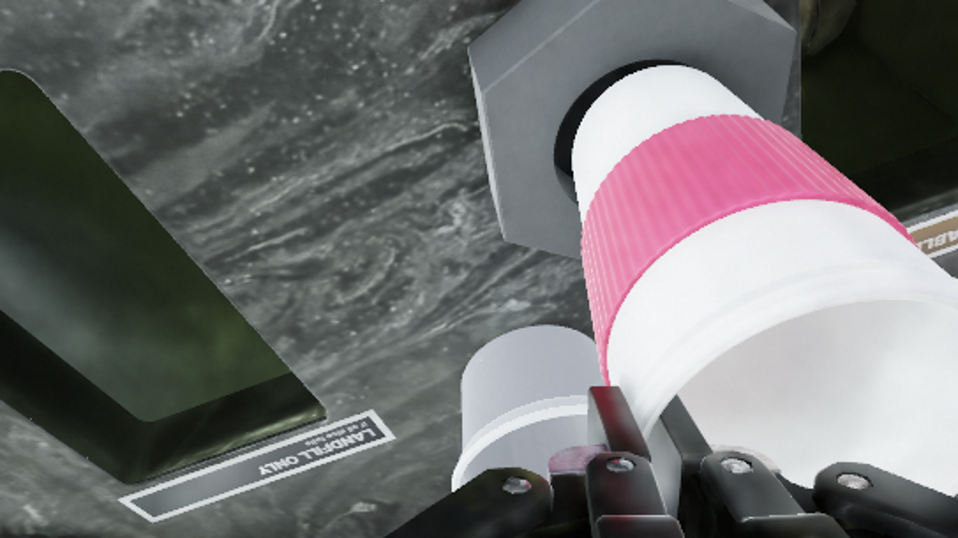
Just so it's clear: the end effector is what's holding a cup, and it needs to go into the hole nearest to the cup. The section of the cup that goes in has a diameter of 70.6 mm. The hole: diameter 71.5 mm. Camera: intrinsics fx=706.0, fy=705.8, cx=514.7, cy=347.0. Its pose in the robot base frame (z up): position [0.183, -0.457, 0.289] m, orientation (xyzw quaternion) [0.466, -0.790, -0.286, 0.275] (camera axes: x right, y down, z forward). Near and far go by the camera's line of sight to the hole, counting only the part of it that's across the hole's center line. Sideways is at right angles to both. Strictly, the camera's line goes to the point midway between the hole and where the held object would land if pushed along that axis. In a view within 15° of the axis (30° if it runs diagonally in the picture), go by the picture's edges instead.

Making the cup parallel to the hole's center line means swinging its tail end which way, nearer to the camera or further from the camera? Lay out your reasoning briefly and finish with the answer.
If it were straight, the cup would be seen about 37° from end-on
It's seen about 28° from end-on
Its tail end leans 37 - 28 = 9° nearer to the camera, so its leading end points further from the camera
Answer: Further
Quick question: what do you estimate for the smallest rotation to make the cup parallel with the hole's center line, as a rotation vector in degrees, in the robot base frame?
[2, -8, 0]
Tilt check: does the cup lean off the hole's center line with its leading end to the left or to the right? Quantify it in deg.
Right, 1°
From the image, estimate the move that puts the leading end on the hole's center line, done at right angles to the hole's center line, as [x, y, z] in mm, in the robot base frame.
[-1.0, 4.5, 0.0]
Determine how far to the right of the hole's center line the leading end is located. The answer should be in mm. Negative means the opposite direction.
+4.5
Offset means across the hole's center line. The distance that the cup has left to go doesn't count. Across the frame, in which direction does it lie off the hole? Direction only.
right
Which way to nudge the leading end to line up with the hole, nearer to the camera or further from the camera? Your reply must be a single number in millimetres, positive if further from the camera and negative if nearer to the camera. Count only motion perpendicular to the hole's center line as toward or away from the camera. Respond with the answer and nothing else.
+0.4
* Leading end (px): (655, 150)
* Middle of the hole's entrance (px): (639, 145)
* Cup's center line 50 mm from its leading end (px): (689, 211)
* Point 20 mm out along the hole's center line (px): (654, 172)
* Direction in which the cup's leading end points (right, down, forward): [-0.08, -0.63, 0.77]
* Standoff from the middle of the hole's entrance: 9.2 mm
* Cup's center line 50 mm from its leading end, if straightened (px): (699, 224)
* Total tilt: 8°
